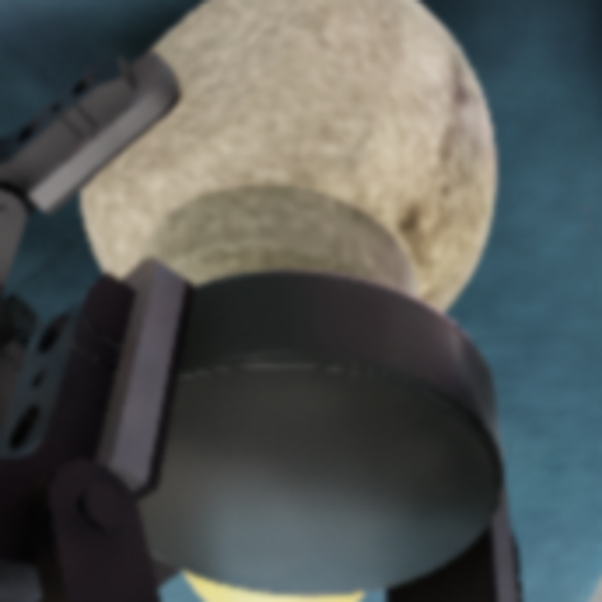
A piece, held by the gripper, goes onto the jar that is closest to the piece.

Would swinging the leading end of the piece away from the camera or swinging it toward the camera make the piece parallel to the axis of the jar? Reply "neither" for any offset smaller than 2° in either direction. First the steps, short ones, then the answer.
If it were straight, the piece would be seen about 51° from end-on
It's seen about 50° from end-on
Its rear end leans 51 - 50 = 1° toward the camera, so its leading end points away from the camera
=> neither
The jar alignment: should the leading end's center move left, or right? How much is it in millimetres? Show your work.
Leading end at (301, 407), jar at (267, 355)
Gap along the axis ≈ 24.4 mm
Pushed straight on, it lands at (310, 298)
Its miss has a component of 36.8 px right
Scale that way ≈ 5.62 px/mm
Offset = 36.8 / 5.62 = 6.5 mm
=> Left, 6.5 mm
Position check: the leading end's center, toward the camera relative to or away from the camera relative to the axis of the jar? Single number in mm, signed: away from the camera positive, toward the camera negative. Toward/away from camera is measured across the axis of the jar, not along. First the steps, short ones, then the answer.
Leading end at (301, 407), jar at (267, 355)
Gap along the axis ≈ 24.4 mm
Pushed straight on, it lands at (310, 298)
Its miss has a component of 61.3 px toward the camera
Scale that way ≈ 3.79 px/mm
Offset = 61.3 / 3.79 = 16.2 mm
=> -16.2
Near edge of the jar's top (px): (277, 246)
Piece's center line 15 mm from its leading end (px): (296, 483)
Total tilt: 2°
